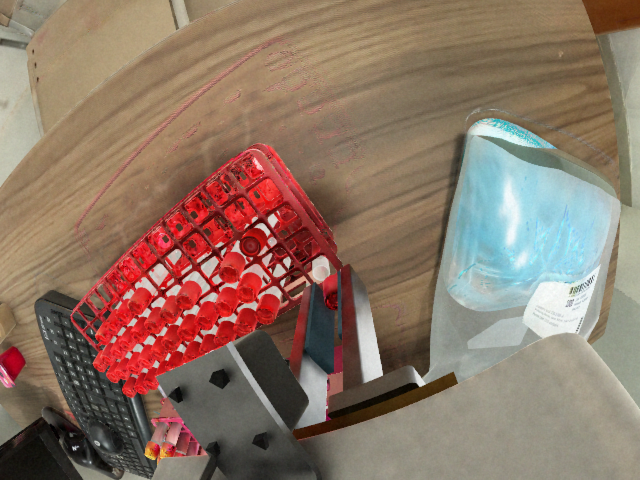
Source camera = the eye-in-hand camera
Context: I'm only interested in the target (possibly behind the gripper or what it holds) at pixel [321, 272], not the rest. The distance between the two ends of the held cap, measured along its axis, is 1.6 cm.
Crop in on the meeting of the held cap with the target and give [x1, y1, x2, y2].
[290, 220, 390, 320]
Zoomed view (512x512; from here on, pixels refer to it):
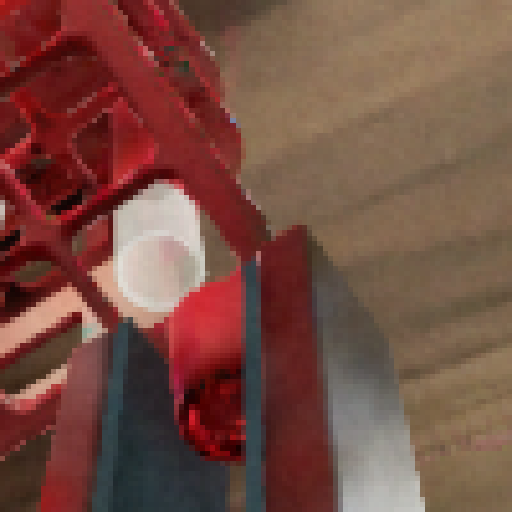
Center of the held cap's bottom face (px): (230, 326)
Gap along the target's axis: 13 mm
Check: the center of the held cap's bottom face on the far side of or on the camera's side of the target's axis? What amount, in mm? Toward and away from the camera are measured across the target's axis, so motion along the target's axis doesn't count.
Far side, 2 mm
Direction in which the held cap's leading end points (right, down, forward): [-0.03, -0.51, 0.86]
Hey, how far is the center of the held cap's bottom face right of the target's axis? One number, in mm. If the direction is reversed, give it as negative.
7
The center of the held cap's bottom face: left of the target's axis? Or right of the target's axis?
Right
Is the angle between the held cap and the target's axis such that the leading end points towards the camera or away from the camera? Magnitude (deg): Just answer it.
Towards, 11 degrees
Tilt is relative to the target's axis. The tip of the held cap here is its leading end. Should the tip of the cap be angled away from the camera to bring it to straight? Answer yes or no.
yes
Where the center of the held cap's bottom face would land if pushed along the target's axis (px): (221, 277)
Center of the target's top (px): (160, 271)
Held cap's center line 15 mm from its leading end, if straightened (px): (241, 390)
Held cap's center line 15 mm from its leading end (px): (240, 413)
